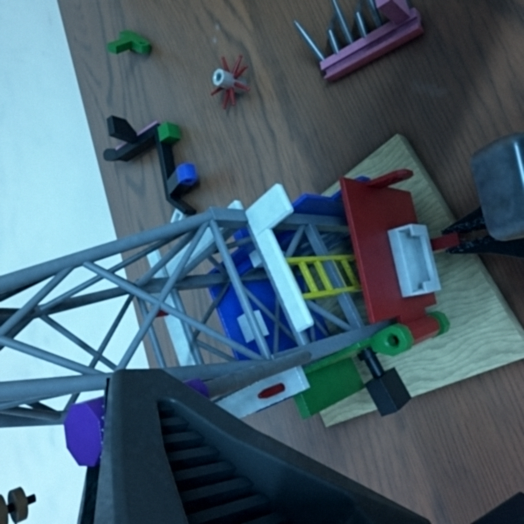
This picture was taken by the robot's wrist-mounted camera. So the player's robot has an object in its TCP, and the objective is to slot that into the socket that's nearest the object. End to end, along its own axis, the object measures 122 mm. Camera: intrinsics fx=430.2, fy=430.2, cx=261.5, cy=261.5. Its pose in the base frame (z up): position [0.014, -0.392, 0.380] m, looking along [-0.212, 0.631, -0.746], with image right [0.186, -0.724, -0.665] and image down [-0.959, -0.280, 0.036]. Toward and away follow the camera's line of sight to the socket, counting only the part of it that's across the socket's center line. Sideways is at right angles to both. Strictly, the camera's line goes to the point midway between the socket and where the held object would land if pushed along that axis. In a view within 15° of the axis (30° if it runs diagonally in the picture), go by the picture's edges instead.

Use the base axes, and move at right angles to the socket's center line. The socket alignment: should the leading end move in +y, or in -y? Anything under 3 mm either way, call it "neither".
-y
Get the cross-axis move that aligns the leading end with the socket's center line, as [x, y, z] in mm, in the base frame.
[0.2, -12.1, 0.0]
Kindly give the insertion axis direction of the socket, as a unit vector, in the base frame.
[0.00, 0.00, -1.00]
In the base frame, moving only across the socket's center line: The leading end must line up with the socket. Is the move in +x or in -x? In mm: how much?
0.2 mm +x
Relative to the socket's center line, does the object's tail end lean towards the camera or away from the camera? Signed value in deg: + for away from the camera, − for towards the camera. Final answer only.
-9
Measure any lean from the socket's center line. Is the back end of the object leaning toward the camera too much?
Yes
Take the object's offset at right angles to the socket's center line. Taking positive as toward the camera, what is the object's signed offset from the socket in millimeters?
-9.2 mm
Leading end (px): [310, 354]
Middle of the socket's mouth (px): [391, 341]
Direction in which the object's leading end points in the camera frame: [0.55, 0.02, 0.83]
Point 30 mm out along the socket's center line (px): [366, 351]
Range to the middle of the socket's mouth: 26.2 cm
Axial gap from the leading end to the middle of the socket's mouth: 64.4 mm
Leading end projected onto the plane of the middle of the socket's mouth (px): [373, 333]
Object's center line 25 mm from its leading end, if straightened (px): [276, 366]
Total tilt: 9 deg
